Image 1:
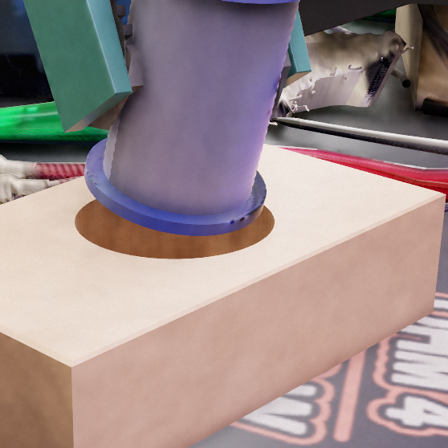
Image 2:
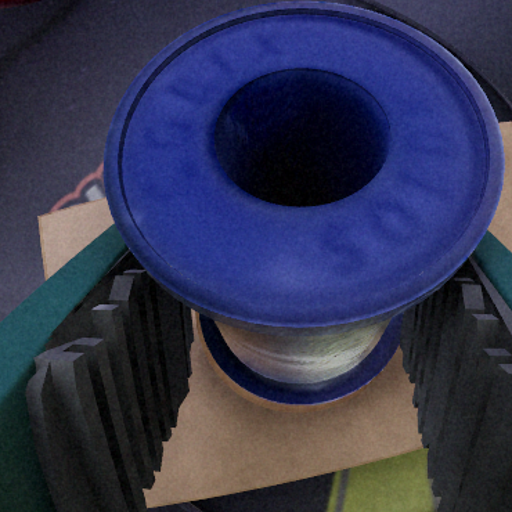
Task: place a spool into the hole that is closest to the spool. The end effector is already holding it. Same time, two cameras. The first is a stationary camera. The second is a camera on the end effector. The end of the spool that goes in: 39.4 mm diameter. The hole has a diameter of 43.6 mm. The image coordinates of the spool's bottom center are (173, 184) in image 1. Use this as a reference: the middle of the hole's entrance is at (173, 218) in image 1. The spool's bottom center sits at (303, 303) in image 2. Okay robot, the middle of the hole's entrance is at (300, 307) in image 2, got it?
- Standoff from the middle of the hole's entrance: 0.8 cm
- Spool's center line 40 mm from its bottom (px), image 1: (212, 11)
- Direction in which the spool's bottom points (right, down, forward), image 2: [0.02, 0.34, 0.94]
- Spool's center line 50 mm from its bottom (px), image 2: (301, 139)
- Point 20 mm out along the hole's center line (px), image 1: (174, 131)
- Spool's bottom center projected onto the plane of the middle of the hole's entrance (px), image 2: (301, 307)
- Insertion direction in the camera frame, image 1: [0.03, 0.90, 0.44]

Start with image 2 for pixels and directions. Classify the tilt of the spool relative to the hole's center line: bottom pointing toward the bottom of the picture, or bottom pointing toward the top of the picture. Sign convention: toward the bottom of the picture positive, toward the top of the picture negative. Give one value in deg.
14

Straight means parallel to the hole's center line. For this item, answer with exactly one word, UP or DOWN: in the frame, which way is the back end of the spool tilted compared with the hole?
UP
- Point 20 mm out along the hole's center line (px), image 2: (306, 298)
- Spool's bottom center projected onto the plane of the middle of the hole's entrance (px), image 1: (173, 219)

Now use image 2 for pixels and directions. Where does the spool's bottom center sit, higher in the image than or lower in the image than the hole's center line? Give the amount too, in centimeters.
0.0 cm
